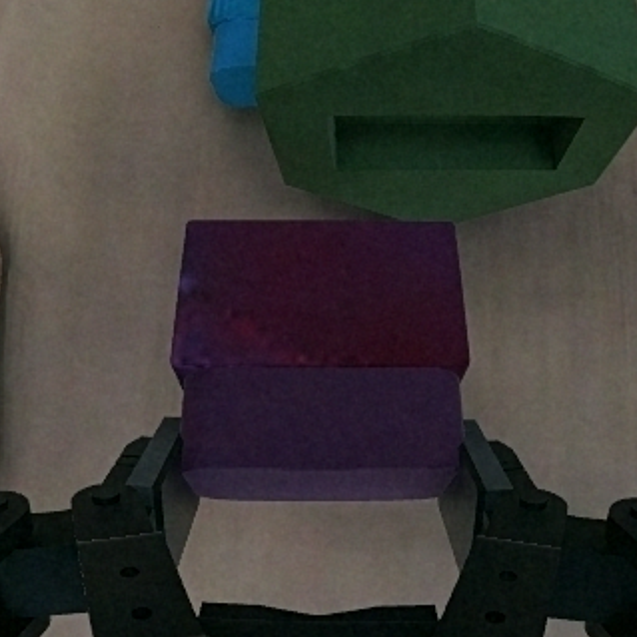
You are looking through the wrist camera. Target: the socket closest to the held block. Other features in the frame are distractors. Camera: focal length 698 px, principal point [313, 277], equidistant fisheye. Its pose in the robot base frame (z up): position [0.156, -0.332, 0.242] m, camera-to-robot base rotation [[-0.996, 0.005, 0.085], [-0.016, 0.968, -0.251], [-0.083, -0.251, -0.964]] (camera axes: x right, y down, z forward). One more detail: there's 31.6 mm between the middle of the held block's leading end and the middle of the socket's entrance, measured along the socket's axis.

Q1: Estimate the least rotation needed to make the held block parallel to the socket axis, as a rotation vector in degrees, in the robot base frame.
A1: [-16, 0, -2]

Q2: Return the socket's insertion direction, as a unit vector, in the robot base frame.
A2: [0.00, -1.00, 0.00]

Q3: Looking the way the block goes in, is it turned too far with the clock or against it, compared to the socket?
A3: With it

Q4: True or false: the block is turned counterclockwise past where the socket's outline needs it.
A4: False

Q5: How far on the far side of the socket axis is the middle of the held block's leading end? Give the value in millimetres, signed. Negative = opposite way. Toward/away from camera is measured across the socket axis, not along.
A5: -4.9

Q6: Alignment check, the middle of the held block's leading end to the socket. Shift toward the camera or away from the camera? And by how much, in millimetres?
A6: Away, 4.9 mm

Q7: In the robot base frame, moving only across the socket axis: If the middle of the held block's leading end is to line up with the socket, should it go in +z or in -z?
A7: -z

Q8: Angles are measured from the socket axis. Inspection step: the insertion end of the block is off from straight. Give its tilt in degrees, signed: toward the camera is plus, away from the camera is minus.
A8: -16°

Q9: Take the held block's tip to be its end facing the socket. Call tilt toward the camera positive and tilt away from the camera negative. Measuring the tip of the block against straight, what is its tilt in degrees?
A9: -16°

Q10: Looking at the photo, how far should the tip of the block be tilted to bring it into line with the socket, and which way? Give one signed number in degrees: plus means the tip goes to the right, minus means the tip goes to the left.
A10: 3°

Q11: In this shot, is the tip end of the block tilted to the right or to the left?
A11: It's tilted to the left.

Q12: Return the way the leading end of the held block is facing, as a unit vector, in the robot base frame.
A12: [0.04, -0.96, -0.28]

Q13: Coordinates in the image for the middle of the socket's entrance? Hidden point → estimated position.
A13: [452, 144]

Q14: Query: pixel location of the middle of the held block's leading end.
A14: [320, 254]

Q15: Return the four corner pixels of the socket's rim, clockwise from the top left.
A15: [325, 116], [585, 117], [555, 170], [334, 171]

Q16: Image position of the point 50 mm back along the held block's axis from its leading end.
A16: [321, 451]

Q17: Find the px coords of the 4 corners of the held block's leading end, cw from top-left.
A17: [186, 218], [454, 218], [435, 286], [204, 286]

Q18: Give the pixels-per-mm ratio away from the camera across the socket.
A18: 1.6

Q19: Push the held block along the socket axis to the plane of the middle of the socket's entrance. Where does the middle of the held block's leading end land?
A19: [321, 139]
